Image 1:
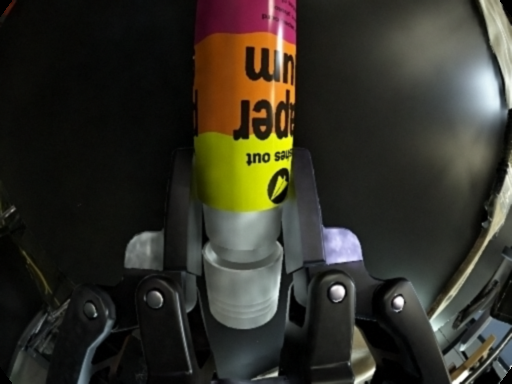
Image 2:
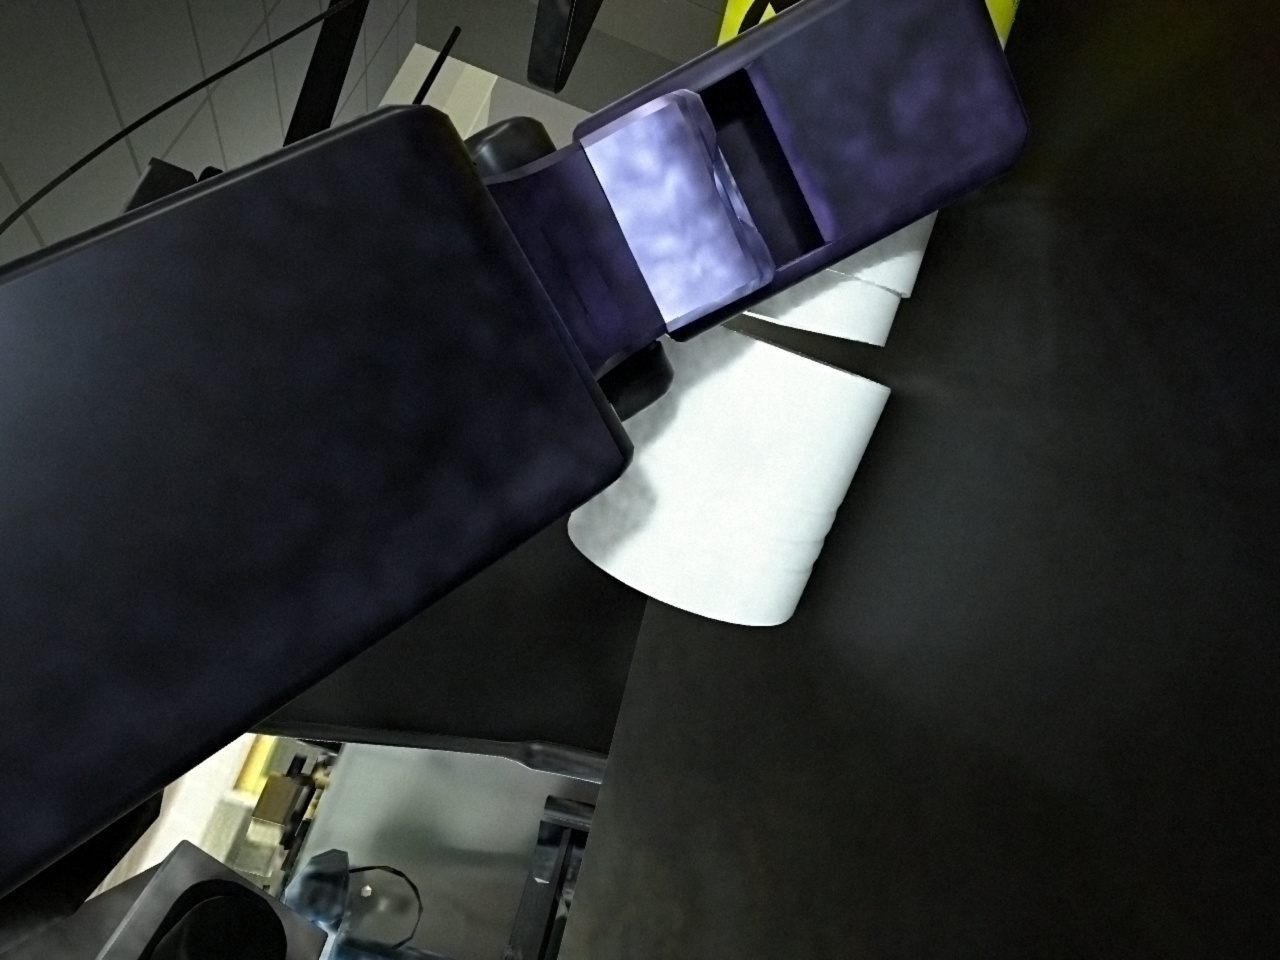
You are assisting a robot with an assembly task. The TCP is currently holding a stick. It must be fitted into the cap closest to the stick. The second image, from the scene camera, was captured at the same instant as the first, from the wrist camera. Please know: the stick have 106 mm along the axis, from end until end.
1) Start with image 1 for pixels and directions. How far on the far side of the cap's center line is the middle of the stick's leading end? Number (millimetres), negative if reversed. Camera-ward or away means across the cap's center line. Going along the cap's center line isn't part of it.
0.3
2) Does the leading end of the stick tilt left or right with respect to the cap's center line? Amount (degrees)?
0 deg
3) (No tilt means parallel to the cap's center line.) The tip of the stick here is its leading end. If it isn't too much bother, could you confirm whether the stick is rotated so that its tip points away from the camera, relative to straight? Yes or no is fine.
Yes
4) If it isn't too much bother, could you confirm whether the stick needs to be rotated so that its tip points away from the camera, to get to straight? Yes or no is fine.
No
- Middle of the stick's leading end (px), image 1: (243, 242)
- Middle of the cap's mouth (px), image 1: (242, 248)
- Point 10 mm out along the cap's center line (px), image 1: (242, 224)
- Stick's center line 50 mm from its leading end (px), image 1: (243, 98)
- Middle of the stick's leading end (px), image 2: (779, 324)
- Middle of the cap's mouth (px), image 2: (768, 342)
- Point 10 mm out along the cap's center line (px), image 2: (801, 260)
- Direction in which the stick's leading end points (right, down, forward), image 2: [-0.24, 0.95, 0.22]
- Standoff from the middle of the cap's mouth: 2.4 mm
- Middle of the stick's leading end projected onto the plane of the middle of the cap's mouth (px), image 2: (771, 343)
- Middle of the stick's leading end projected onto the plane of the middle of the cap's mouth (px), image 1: (243, 247)
